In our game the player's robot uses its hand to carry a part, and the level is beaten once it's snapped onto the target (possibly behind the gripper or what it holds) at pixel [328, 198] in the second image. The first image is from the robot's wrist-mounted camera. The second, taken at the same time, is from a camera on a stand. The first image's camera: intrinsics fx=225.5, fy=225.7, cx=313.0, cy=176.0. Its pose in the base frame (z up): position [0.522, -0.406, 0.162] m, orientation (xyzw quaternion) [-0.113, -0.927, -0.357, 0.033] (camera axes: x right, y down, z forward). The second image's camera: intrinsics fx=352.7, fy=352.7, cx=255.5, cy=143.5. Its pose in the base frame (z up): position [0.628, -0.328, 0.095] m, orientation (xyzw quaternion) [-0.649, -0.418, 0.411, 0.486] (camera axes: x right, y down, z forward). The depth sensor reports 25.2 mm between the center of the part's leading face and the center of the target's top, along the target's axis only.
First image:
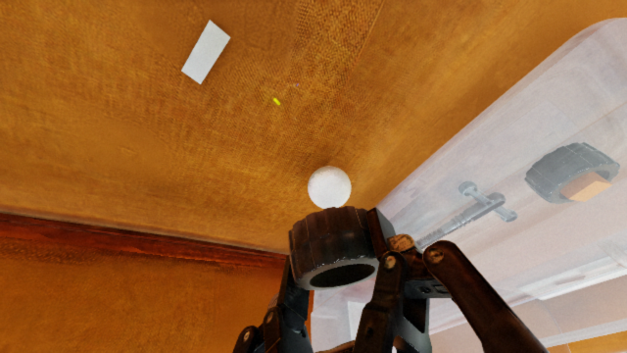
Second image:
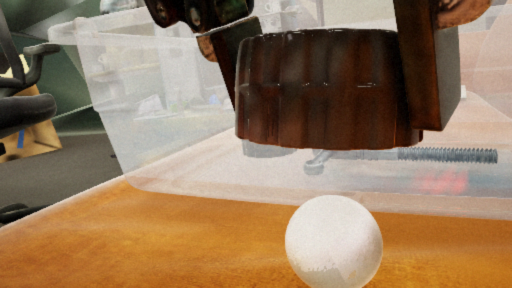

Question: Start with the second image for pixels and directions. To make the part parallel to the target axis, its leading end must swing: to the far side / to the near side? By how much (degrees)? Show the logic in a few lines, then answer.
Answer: If it were straight, the part would be seen about 79° from end-on
It's seen about 83° from end-on
Its back end leans 83 - 79 = 4° to the far side, so its leading end points to the near side
Final answer: Far side, 4°
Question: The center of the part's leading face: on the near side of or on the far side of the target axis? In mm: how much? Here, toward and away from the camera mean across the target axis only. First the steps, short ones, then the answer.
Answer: The second image: leading end at [323, 136], target at [328, 198]
The first image: leading end at [331, 229], target at [333, 203]
Let g be the gap along the axis, d the offset away from the second image's camera, and s the offset to the right in the second image
s ≈ 0.4 mm
In the second image it looks 21.0 mm out along the axis: 0.93 g + 0.36 d = 21.0
In the first image it looks -6.4 mm across the axis (right is positive): 0.86 d - 0.51 s = -6.4
Solving: g = 25.4 mm, d = -7.2 mm
Final answer: Near side, 7.2 mm
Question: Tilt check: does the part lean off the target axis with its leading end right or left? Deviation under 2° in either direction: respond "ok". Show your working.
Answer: Leading end at [323, 136]
30 mm back along its center line: [327, 46]
If it were straight, that would be at [315, 46]
The difference has a component of 11.9 px right
At about 3.12 px/mm, that's 11.9 / 3.12 = 3.8 mm
Its back end leans asin(3.8 / 30) = 7° that way, so its leading end points left
Final answer: Left
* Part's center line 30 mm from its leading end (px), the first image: [341, 274]
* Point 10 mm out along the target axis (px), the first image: [336, 213]
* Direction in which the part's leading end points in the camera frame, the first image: [-0.16, -0.75, 0.64]
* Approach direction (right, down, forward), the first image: [-0.14, -0.65, 0.74]
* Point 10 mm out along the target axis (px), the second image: [326, 173]
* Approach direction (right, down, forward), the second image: [0.13, 0.97, 0.19]
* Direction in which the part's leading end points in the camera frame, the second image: [-0.01, 0.99, 0.15]
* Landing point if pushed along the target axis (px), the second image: [330, 206]
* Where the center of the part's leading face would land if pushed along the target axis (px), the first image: [324, 202]
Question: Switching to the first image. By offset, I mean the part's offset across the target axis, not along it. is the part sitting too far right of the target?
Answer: no
